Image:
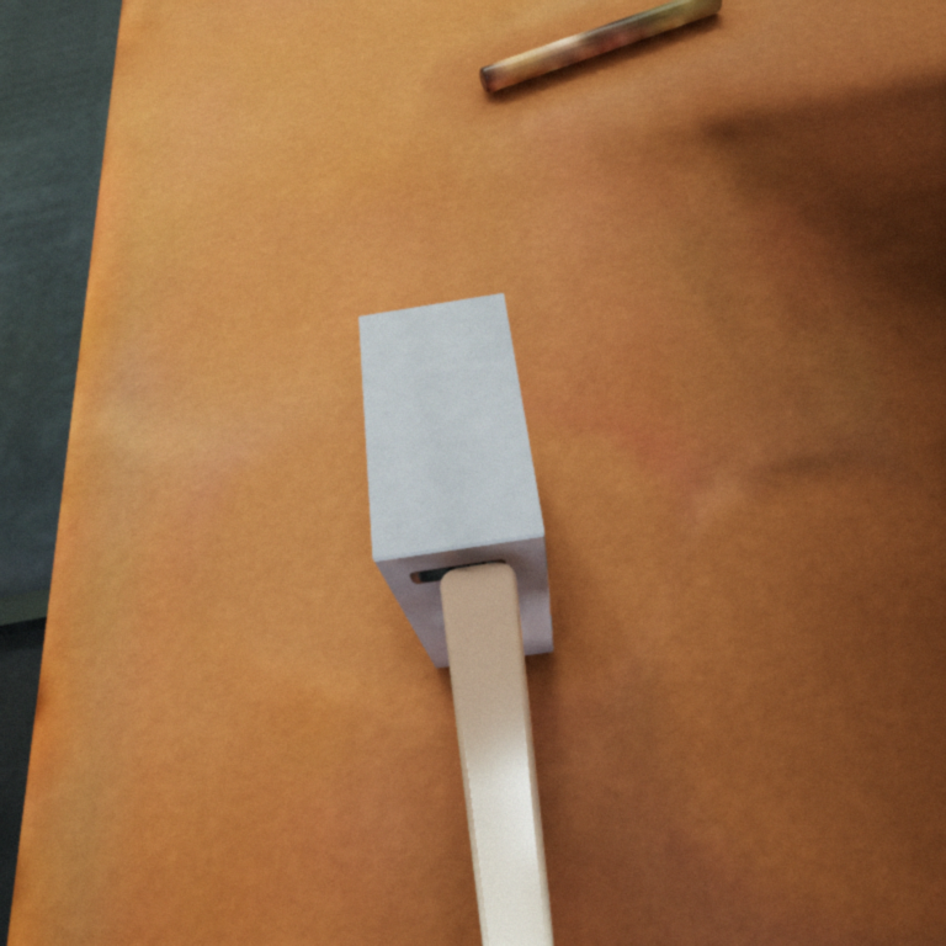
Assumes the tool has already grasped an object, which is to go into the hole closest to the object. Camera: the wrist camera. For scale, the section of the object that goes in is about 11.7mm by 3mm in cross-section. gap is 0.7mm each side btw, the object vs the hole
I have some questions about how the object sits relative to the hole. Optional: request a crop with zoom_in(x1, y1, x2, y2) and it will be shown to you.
zoom_in(310, 480, 630, 800)
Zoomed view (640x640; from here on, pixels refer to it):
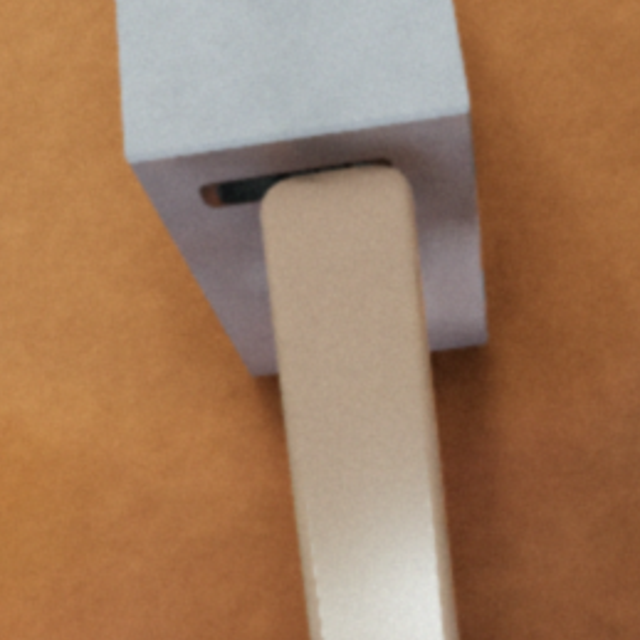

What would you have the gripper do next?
Tilt the object's rear end 21° further from the camera, pivoting on its leading end. Move the object 2.9 mm to the left and 4.9 mm further from the camera. Then push it straight in.
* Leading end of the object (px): x=333, y=179
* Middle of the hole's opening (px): x=297, y=183
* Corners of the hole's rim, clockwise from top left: x=212, y=185, x=375, y=161, x=380, y=181, x=221, y=205
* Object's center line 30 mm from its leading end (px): x=371, y=519
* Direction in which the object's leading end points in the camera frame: [-0.08, -0.64, 0.77]
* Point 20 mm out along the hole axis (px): x=324, y=429
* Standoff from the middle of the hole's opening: 2.0 mm
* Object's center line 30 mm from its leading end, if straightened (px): x=383, y=580
